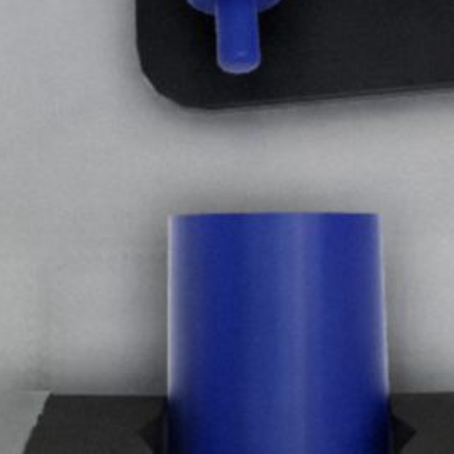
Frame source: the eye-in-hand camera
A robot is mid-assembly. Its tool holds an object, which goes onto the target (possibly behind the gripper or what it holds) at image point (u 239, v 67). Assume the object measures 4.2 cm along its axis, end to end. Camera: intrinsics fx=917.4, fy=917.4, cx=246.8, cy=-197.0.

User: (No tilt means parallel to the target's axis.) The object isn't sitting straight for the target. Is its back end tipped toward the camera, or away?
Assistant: Away
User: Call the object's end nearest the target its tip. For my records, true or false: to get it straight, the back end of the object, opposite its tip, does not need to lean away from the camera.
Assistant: True
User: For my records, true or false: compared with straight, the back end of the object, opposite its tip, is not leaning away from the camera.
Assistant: False
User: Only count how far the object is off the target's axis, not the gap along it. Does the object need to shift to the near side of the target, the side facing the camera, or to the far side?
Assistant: far
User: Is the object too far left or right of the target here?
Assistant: right
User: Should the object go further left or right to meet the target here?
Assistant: left
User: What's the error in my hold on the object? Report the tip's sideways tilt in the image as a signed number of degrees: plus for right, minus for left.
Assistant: 4°
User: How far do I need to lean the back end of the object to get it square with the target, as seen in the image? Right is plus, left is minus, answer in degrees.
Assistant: 4°
